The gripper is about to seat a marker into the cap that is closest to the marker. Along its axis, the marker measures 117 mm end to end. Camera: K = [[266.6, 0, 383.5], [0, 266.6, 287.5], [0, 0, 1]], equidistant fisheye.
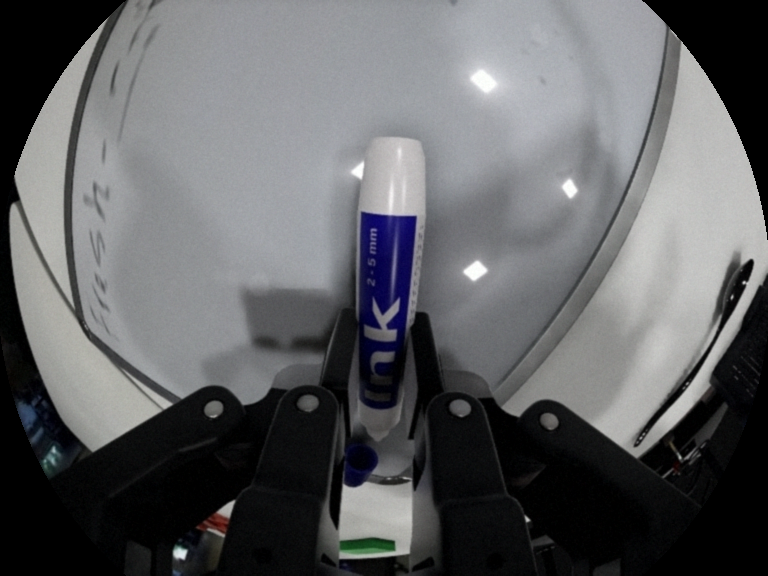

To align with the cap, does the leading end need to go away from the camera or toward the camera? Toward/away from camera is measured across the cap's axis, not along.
Toward

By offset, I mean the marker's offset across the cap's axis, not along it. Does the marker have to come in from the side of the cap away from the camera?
Yes

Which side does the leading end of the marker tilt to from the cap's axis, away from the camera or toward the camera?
Away

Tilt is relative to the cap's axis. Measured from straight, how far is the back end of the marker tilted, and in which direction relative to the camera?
3.9°, toward the camera

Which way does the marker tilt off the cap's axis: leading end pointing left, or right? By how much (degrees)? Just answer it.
Right, 11.1 degrees
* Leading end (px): [377, 437]
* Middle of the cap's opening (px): [360, 458]
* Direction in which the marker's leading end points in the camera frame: [-0.05, 0.91, 0.42]
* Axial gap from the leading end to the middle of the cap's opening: 21.4 mm
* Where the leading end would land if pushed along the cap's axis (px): [367, 458]
